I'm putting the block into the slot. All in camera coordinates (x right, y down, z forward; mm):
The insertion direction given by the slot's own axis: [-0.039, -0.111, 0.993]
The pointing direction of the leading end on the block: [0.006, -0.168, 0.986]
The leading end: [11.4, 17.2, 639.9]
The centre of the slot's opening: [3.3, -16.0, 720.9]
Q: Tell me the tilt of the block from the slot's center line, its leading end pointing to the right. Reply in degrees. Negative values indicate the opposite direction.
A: 3

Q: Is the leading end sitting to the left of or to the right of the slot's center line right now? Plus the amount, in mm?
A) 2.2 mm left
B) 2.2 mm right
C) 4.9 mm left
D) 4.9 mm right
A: D

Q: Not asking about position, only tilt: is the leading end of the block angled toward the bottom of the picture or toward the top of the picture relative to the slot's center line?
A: Up

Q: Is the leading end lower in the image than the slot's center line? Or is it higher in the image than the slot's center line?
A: Lower
